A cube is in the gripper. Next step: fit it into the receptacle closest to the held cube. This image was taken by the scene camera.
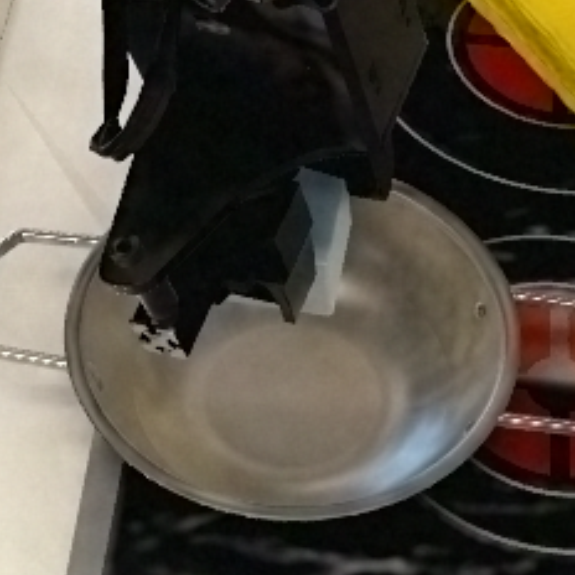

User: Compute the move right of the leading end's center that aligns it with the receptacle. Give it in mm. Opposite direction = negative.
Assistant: +2.3
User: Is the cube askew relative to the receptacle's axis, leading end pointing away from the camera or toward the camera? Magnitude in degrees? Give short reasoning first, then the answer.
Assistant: If it were straight, the cube would be seen about 40° from end-on
It's seen about 29° from end-on
Its back end leans 40 - 29 = 11° toward the camera, so its leading end points away from the camera
Final answer: Away, 11°
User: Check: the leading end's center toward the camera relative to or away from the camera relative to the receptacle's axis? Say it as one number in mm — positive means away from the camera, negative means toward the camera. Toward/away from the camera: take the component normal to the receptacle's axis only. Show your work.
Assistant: Leading end at x=286, y=261, receptacle at x=293, y=323
Gap along the axis ≈ 4.8 mm
Pushed straight in, it lands at x=285, y=274
Its miss has a component of 48.1 px away from the camera
Scale that way ≈ 3.57 px/mm
Offset = 48.1 / 3.57 = 13.5 mm
Final answer: +13.5
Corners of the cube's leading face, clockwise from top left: x=241, y=206, x=352, y=221, x=332, y=318, x=218, y=301
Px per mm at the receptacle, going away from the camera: 3.6
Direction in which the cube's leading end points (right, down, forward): [0.01, 0.49, 0.87]
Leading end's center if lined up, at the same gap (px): x=294, y=309
